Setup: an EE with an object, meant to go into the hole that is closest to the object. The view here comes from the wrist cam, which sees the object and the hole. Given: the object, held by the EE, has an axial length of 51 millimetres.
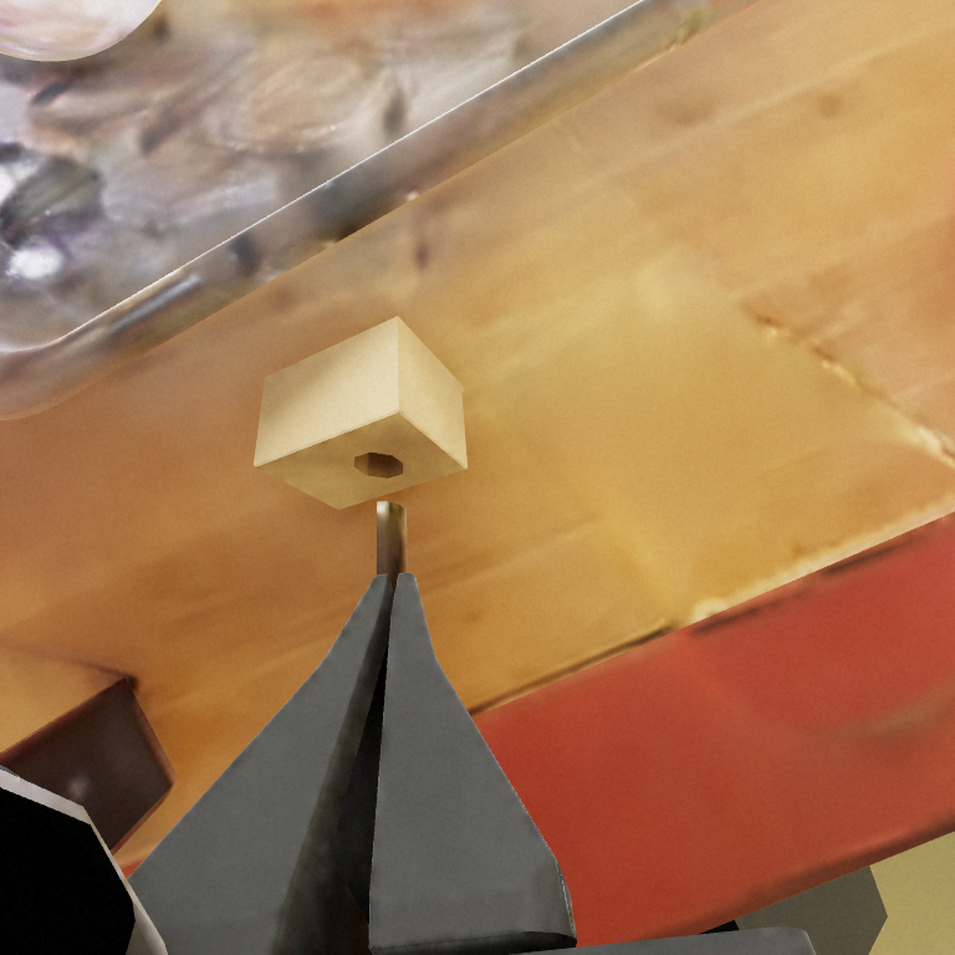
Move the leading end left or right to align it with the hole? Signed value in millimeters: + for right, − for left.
-3
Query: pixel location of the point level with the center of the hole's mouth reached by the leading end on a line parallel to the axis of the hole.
[391, 465]
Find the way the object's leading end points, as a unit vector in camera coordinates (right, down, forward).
[-0.08, -0.87, 0.49]
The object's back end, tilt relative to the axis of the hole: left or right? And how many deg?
0°
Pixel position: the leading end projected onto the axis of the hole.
[379, 506]
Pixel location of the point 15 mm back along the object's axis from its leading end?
[392, 560]
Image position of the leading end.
[391, 506]
